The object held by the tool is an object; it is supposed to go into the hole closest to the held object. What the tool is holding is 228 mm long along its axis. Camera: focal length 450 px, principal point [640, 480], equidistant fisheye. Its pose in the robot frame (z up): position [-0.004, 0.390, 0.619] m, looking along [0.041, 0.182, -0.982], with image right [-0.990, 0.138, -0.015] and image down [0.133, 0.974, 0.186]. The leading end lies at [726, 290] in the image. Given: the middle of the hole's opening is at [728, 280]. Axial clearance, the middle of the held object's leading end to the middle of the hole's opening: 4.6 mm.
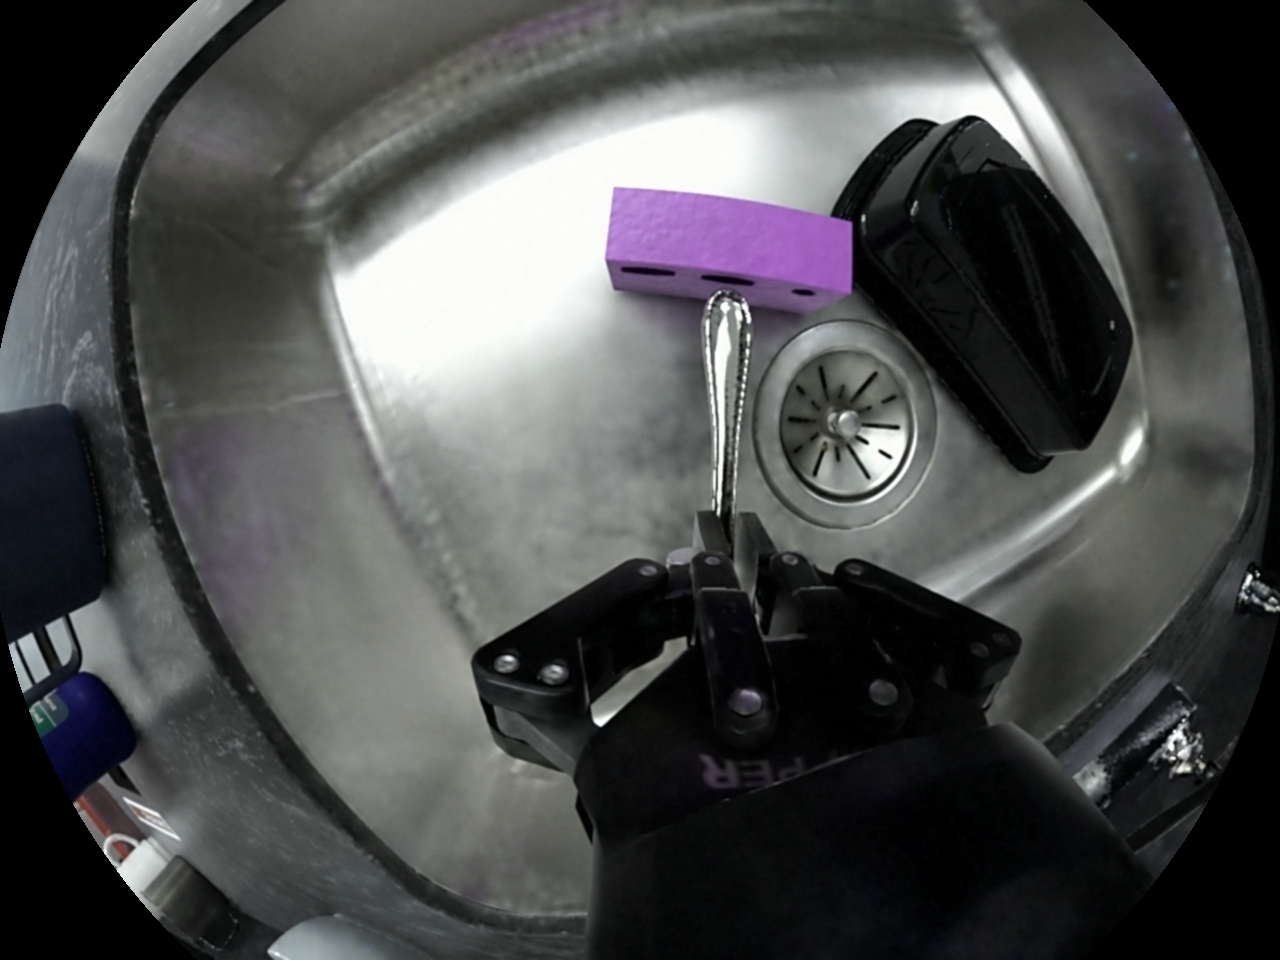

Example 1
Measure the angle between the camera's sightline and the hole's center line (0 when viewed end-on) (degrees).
74.4

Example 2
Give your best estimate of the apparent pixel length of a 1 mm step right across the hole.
2.4

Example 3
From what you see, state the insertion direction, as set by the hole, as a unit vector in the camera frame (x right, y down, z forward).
[0.09, -0.98, -0.19]

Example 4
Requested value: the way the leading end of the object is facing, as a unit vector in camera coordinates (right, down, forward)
[0.04, -1.00, 0.00]

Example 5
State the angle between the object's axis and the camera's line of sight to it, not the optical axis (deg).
65.9

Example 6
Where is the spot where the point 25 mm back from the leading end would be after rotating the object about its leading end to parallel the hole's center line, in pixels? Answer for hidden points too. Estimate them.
[722, 348]

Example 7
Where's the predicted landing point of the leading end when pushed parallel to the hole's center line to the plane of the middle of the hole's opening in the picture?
[727, 280]

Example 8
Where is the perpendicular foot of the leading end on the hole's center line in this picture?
[727, 290]

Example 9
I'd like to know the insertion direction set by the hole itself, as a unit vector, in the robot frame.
[-0.22, -0.98, 0.00]

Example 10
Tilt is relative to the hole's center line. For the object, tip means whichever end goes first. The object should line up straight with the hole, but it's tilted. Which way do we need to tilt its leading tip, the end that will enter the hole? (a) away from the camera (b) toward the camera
b

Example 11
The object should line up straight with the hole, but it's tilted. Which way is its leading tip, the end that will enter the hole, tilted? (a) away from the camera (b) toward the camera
a

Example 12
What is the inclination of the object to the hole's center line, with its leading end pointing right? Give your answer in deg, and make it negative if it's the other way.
-4.3

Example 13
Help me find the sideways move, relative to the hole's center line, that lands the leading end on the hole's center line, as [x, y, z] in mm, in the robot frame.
[-0.3, 0.1, -0.1]

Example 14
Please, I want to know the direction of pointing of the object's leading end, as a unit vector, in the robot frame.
[-0.17, -0.97, -0.18]
